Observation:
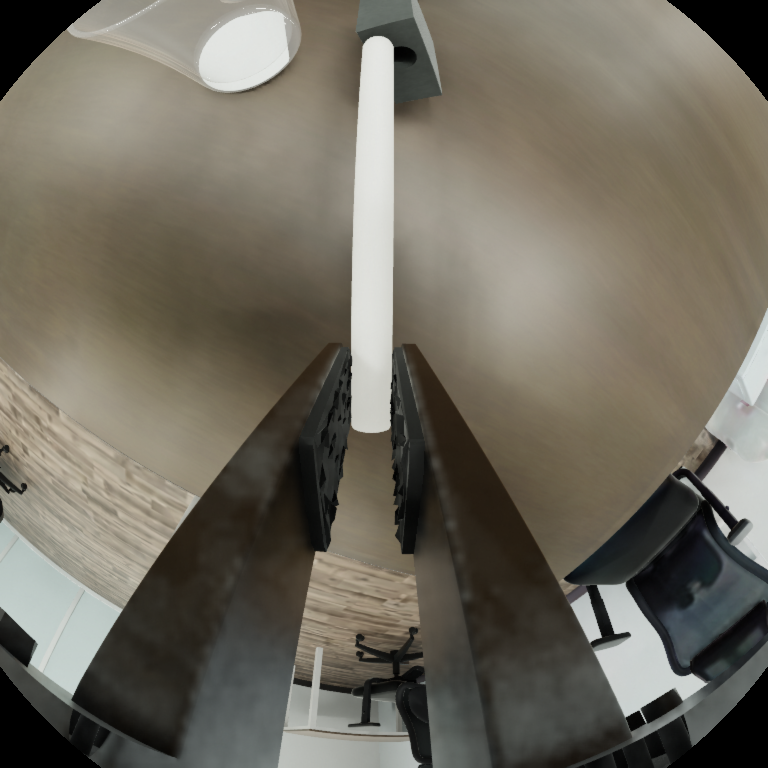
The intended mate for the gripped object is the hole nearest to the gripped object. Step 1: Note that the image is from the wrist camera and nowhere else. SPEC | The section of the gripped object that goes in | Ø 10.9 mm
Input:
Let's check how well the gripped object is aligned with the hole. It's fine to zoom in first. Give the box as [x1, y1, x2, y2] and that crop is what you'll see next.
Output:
[310, 0, 460, 150]
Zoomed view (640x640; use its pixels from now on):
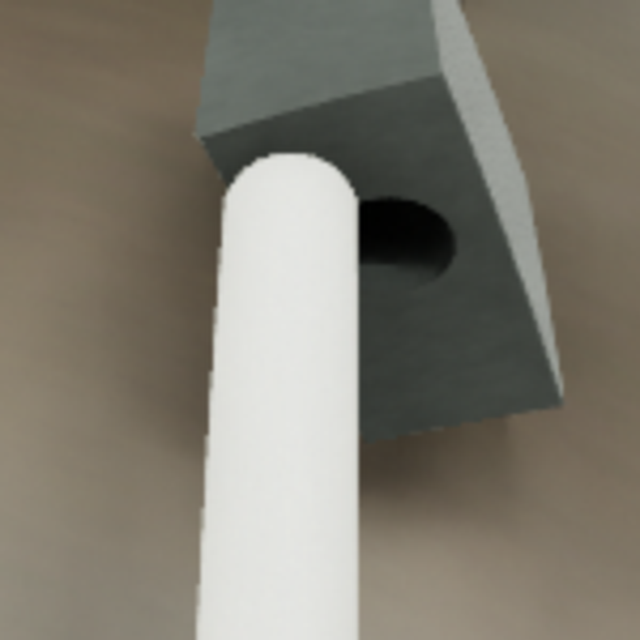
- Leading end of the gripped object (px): (291, 185)
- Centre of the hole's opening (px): (389, 246)
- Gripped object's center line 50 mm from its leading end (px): (277, 617)
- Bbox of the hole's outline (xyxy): [323, 197, 455, 292]
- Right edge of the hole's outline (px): (455, 247)
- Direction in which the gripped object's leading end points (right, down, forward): [0.01, -0.99, -0.17]
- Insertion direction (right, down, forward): [0.00, -1.00, 0.01]
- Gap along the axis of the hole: 1 mm
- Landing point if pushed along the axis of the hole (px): (291, 177)
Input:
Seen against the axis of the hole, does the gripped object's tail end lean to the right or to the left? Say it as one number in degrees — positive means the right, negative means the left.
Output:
-1
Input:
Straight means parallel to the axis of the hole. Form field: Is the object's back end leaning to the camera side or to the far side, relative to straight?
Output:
The back end leans 10° to the far side.
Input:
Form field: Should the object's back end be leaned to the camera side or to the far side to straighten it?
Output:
The back end should be leaned 10° to the camera side.
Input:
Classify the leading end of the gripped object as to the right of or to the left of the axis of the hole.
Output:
Left
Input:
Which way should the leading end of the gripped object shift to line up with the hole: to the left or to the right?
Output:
Right
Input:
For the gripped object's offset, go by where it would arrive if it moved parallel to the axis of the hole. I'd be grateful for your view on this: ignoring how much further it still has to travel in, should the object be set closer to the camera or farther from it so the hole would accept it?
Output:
farther
